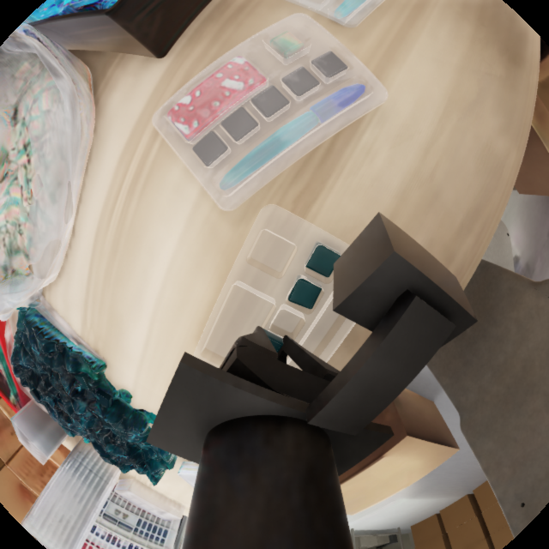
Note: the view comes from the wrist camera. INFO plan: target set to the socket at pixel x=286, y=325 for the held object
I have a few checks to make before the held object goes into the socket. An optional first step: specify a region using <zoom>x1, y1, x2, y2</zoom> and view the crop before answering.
<zoom>210, 300, 320, 410</zoom>
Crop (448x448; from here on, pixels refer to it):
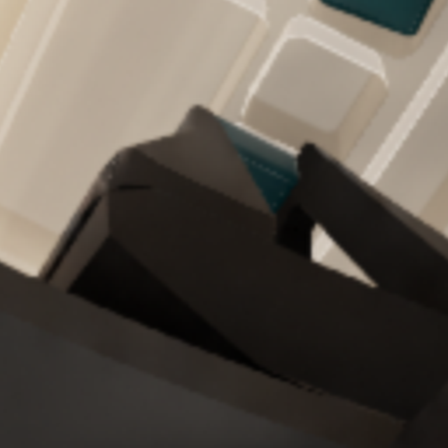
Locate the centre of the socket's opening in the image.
[313, 104]
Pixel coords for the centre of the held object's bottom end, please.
[228, 169]
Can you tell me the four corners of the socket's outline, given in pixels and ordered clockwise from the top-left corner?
[290, 29], [395, 82], [334, 174], [233, 125]
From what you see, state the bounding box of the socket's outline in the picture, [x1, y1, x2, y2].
[233, 29, 395, 174]
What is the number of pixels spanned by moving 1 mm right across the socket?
5.3
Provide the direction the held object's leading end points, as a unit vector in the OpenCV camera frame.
[0.00, -0.29, 0.96]
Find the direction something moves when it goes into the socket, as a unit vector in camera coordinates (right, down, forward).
[0.07, -0.28, 0.96]
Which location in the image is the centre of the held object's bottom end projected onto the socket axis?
[312, 113]
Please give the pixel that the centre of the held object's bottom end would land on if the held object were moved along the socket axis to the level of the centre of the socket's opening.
[230, 159]
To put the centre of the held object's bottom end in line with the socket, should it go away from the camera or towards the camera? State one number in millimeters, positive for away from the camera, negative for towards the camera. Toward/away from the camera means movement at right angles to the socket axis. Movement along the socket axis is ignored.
-14.7
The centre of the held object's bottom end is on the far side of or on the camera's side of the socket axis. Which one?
far side
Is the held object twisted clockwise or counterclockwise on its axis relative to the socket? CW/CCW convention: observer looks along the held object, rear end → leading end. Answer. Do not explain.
clockwise
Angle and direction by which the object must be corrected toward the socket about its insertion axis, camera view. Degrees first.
3° counterclockwise
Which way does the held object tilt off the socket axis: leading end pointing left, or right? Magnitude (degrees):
4 deg left
